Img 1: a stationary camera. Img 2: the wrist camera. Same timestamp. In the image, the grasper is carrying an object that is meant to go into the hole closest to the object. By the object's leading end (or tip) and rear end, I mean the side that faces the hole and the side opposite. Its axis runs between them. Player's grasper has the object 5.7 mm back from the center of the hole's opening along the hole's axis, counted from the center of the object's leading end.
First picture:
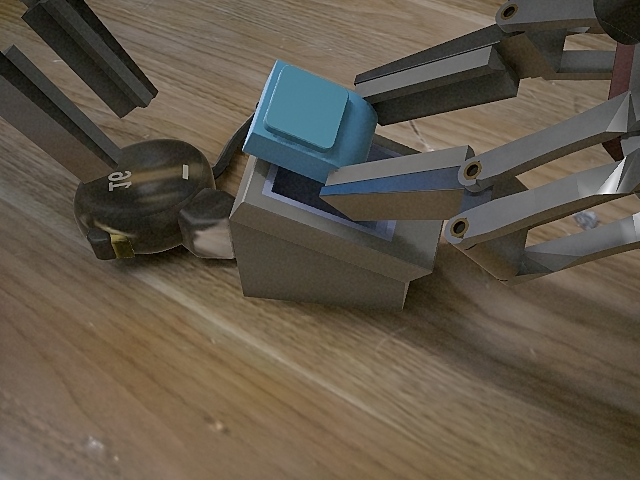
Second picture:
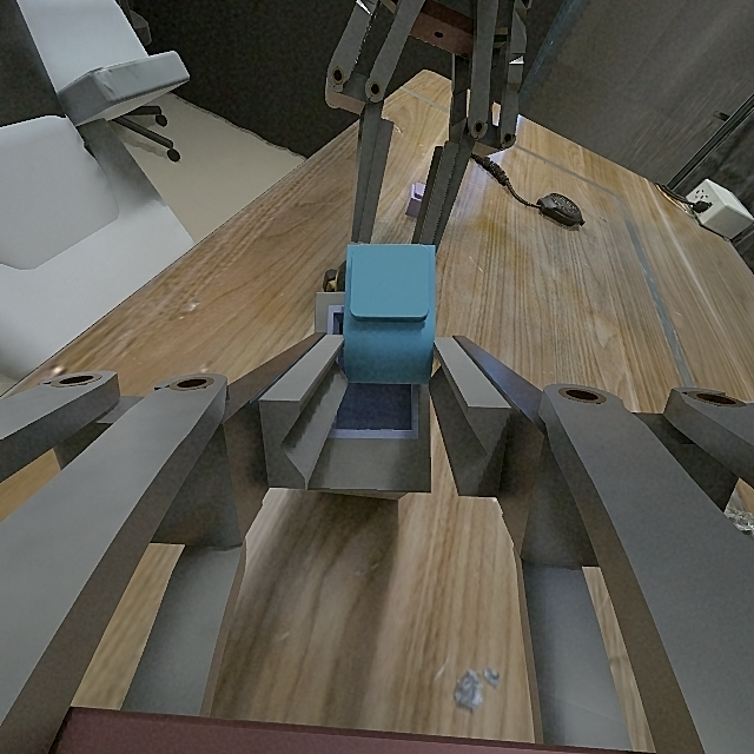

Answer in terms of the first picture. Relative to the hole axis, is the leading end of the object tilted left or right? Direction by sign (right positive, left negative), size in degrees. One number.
0.7

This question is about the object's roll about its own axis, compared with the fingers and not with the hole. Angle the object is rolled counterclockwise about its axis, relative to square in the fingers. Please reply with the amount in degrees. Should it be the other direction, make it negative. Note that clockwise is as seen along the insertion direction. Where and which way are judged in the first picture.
0.3

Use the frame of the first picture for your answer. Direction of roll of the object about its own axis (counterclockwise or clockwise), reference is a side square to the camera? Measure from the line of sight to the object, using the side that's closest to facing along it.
Counterclockwise

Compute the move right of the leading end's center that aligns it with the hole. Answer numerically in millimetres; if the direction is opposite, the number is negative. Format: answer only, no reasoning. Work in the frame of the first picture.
14.3

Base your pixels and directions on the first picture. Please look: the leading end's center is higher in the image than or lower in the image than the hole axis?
Higher

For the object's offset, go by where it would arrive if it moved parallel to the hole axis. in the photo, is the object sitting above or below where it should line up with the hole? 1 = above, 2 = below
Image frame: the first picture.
1
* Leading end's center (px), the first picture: [310, 139]
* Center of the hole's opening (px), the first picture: [339, 175]
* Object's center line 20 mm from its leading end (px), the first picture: [325, 118]
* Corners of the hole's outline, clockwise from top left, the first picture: [294, 116], [403, 160], [385, 234], [270, 191]
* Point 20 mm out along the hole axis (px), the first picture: [357, 159]
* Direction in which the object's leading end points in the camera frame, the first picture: [-0.29, 0.24, 0.92]
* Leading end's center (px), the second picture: [389, 325]
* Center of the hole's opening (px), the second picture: [371, 369]
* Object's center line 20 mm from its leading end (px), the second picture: [389, 306]
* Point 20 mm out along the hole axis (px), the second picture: [367, 359]
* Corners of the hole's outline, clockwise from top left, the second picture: [333, 312], [412, 311], [412, 430], [329, 429]
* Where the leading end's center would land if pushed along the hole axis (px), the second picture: [389, 329]
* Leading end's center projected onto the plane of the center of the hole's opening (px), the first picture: [306, 144]
